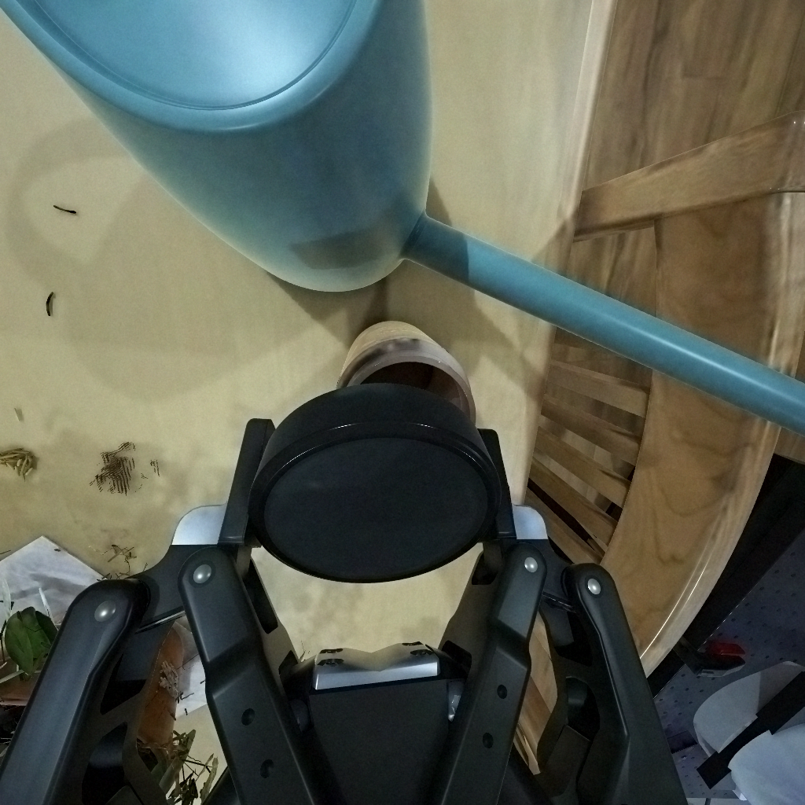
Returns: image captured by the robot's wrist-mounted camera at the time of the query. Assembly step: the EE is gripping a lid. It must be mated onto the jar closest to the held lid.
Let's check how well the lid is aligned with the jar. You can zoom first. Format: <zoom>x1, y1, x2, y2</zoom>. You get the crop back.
<zoom>210, 300, 580, 670</zoom>
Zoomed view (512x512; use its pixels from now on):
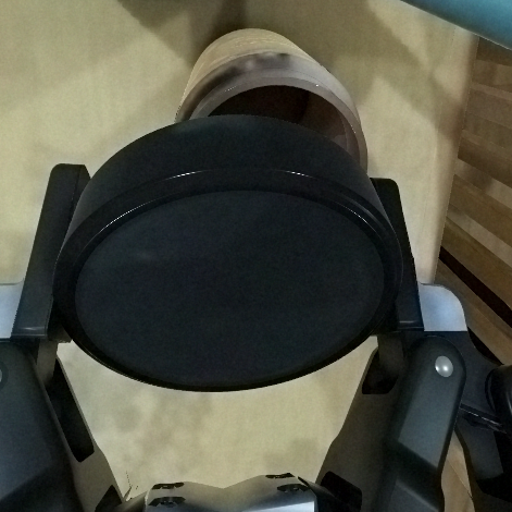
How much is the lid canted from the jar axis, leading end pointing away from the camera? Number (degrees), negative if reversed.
-13.6
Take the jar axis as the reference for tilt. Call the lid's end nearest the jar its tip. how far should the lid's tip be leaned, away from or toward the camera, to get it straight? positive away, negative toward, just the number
+13.6°
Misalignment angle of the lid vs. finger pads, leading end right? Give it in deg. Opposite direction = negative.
+0.2
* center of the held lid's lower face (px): [232, 244]
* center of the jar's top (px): [274, 171]
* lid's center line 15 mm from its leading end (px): [235, 296]
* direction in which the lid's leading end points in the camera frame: [-0.10, -0.55, 0.83]
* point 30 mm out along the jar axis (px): [287, 215]
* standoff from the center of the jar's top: 43 mm
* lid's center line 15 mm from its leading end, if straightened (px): [234, 284]
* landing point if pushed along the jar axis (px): [229, 173]
